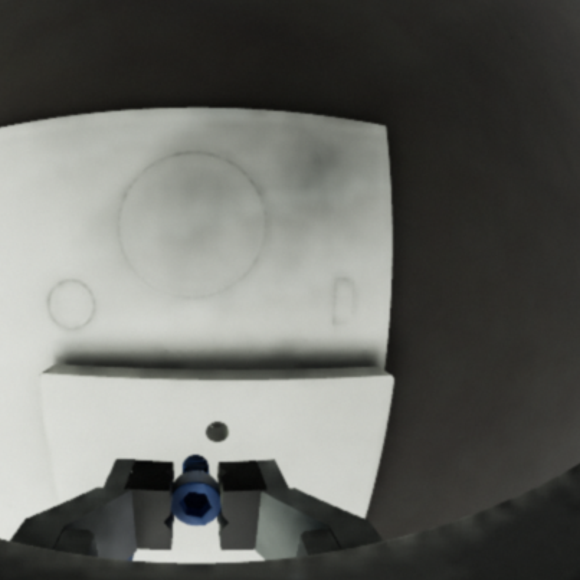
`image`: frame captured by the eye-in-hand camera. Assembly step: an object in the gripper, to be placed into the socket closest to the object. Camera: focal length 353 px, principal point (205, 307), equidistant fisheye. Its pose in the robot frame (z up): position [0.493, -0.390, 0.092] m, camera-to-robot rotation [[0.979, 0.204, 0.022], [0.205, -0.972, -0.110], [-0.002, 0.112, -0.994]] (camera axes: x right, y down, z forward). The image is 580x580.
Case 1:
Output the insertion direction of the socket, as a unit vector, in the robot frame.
[0.00, 0.00, -1.00]
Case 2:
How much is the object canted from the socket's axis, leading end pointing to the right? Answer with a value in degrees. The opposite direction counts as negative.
-1
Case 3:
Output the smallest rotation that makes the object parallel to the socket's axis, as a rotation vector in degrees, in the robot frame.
[12, 1, 0]
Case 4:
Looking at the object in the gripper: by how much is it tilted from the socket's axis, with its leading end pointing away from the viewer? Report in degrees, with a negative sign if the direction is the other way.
12
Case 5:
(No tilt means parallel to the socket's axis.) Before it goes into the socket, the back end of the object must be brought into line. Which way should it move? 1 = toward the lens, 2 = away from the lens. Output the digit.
2
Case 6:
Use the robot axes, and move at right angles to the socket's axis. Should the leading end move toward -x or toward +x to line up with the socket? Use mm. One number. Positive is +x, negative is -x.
8
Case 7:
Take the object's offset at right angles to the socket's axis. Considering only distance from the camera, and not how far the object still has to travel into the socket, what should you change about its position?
Move it farther from the camera
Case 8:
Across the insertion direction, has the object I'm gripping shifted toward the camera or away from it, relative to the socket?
It has shifted toward the camera.
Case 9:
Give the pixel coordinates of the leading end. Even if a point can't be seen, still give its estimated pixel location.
(195, 466)
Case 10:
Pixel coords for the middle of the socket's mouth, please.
(217, 432)
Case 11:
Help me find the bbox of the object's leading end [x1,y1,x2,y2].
[182, 454, 208, 477]
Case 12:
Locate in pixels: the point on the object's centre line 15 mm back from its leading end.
(195, 484)
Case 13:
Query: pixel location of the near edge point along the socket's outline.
(217, 422)
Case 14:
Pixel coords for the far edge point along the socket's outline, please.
(217, 441)
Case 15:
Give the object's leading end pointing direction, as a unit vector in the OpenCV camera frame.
[-0.02, 0.09, 1.00]
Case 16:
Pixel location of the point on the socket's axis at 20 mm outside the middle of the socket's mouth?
(219, 457)
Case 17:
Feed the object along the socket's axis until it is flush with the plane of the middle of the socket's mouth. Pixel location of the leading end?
(197, 424)
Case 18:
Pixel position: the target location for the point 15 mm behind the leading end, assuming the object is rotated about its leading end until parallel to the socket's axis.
(194, 493)
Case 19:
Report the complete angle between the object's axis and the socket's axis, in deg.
12
